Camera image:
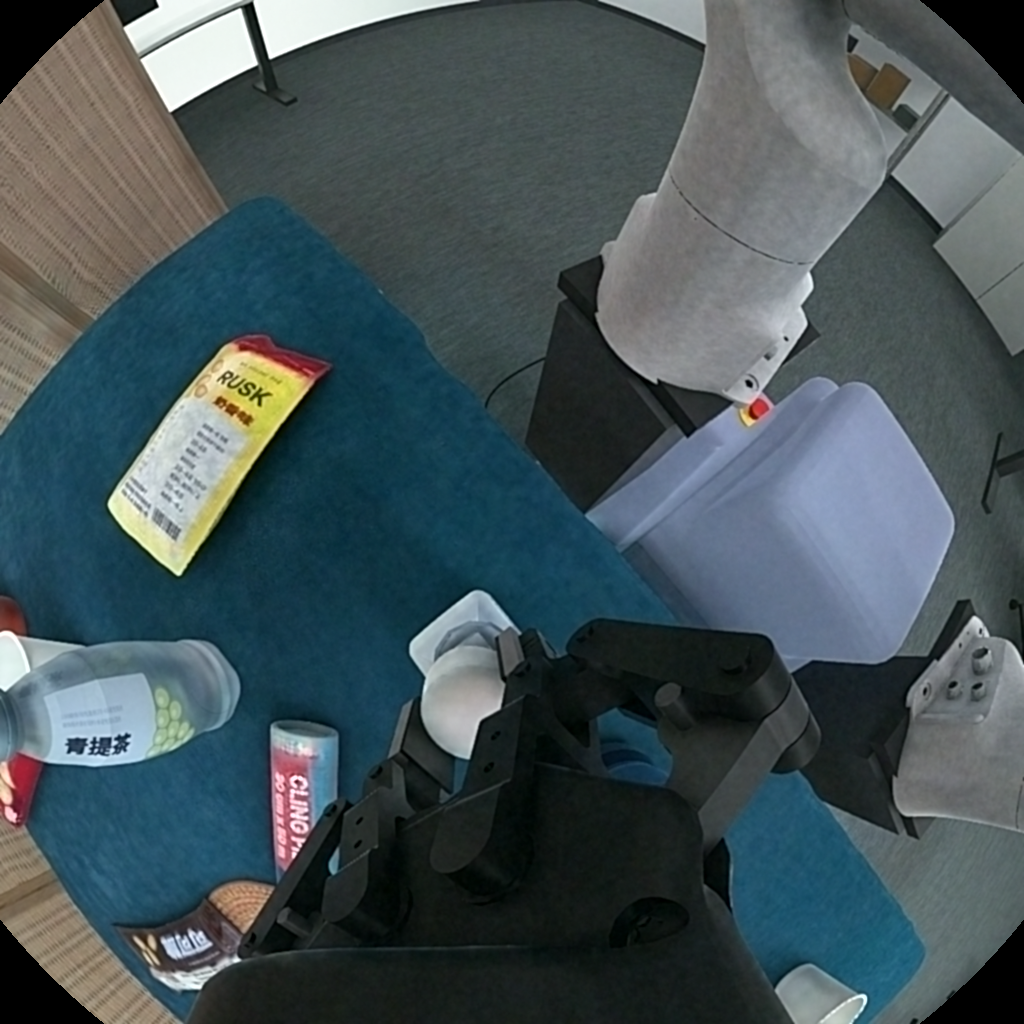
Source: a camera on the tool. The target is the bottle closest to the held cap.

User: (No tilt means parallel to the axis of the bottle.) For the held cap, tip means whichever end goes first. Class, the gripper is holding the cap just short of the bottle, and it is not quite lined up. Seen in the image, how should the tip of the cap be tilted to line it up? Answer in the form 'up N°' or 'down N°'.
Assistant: down 19°
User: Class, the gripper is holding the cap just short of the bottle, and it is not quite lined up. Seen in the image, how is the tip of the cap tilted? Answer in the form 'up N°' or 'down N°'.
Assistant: up 19°
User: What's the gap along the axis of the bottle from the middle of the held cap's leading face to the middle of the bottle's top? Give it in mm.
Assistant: Hard to tell when looking along the axis: probably 0 to 17 mm. A look from the side would help.
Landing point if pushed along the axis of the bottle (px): [474, 690]
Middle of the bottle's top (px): [477, 665]
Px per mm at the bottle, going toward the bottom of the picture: 2.7
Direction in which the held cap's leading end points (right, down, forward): [-0.09, -0.11, 0.99]
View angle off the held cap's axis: 29 deg
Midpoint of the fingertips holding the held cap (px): [474, 693]
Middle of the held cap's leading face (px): [474, 693]
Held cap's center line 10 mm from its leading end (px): [474, 707]
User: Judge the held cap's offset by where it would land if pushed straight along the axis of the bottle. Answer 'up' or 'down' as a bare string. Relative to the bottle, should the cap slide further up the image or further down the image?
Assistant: up
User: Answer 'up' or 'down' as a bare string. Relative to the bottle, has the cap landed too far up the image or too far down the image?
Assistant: down
